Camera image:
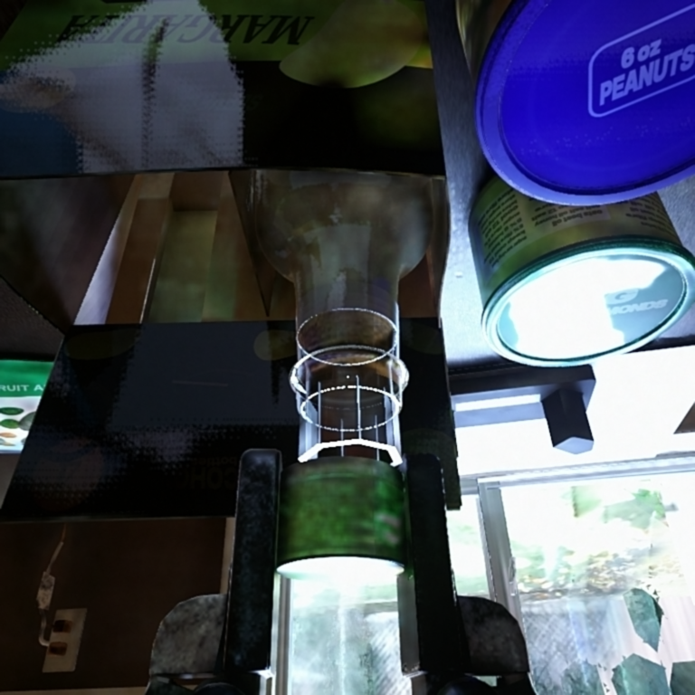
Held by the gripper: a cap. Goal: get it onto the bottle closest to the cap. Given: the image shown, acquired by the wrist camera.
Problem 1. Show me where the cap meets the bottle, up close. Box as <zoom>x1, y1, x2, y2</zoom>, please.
<zoom>240, 380, 490, 630</zoom>
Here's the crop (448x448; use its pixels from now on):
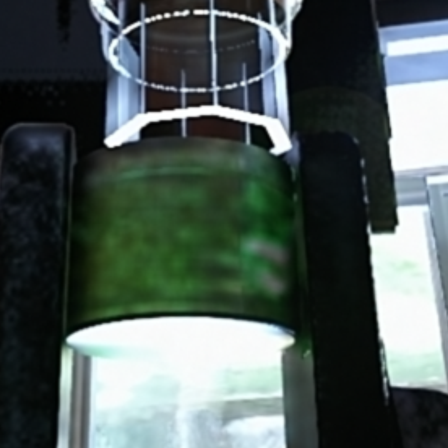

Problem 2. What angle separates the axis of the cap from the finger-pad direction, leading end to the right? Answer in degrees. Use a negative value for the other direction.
0

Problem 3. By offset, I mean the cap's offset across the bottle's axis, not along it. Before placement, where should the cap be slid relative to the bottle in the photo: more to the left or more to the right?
It should be slid more to the right.

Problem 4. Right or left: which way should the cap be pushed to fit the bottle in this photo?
It should be pushed to the right.

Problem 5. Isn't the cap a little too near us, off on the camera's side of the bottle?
No

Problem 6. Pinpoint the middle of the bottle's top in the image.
[199, 144]

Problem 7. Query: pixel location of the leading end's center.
[180, 177]

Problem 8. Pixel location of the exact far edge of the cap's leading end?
[182, 212]

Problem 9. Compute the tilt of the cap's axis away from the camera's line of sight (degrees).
71 deg

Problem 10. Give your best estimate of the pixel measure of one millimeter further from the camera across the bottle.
3.4

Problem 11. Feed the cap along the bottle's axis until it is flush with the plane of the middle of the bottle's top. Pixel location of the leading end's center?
[180, 159]

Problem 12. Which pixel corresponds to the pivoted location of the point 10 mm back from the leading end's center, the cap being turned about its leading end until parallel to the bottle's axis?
[181, 267]
